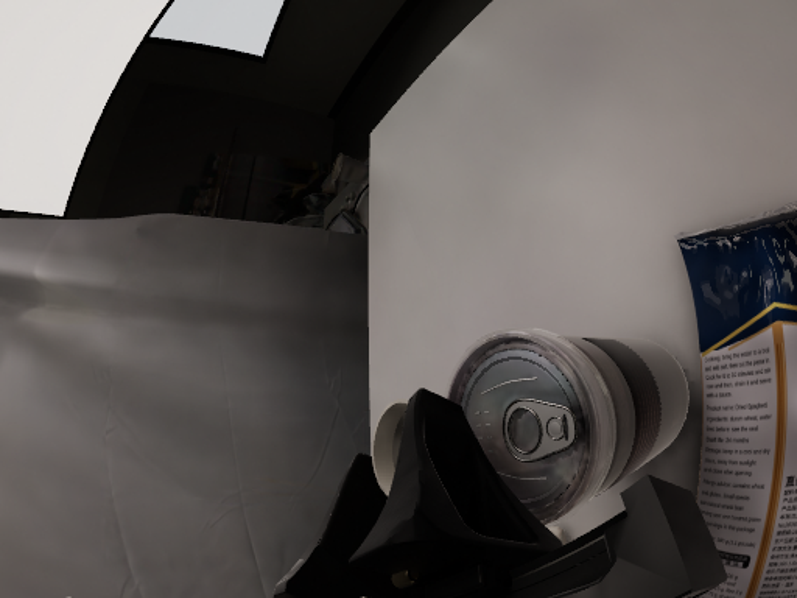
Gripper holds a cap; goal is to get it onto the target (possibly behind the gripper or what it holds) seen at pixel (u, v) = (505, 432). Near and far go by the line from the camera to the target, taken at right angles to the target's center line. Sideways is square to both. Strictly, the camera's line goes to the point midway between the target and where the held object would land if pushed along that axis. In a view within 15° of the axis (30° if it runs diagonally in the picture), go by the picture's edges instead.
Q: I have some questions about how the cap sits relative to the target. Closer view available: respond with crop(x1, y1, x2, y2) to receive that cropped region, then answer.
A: crop(340, 238, 700, 598)
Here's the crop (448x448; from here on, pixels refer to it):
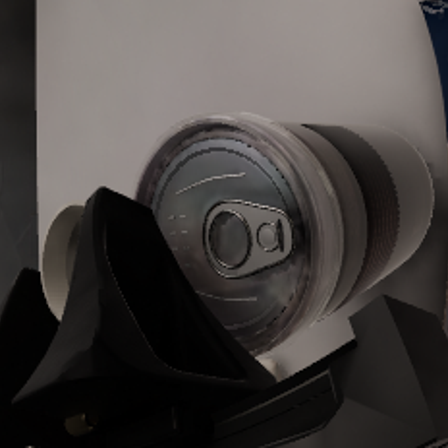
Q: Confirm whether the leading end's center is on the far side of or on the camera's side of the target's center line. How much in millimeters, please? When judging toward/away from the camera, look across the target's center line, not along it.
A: 33 mm to the far side
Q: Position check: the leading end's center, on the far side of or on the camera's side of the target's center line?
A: Far side
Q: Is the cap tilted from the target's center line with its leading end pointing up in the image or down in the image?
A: Down
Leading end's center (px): (101, 264)
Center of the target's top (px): (205, 241)
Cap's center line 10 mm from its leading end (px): (76, 264)
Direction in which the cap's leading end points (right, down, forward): [0.81, 0.25, 0.53]
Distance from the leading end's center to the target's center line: 33 mm
